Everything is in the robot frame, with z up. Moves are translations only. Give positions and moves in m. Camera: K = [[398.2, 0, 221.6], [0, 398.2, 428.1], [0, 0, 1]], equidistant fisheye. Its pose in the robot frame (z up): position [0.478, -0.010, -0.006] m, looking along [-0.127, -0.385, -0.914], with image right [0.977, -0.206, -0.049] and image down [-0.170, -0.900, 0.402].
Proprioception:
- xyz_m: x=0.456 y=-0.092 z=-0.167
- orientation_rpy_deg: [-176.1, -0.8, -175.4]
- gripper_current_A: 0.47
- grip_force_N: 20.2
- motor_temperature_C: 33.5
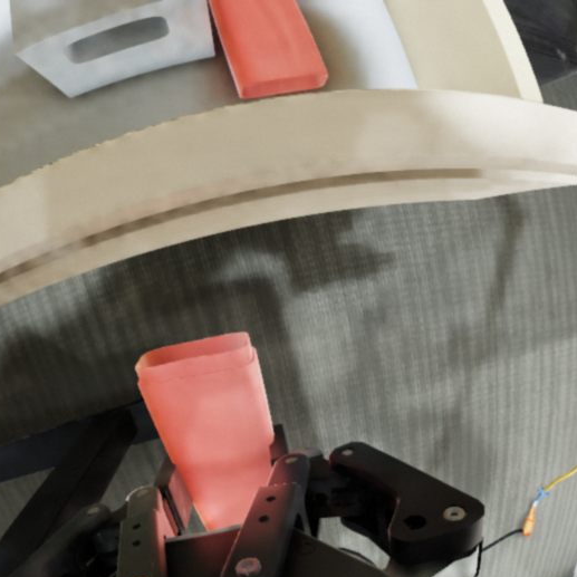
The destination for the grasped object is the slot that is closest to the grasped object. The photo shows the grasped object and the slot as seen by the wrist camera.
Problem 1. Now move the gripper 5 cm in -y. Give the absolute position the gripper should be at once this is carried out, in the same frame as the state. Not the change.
x=0.456 y=-0.142 z=-0.167
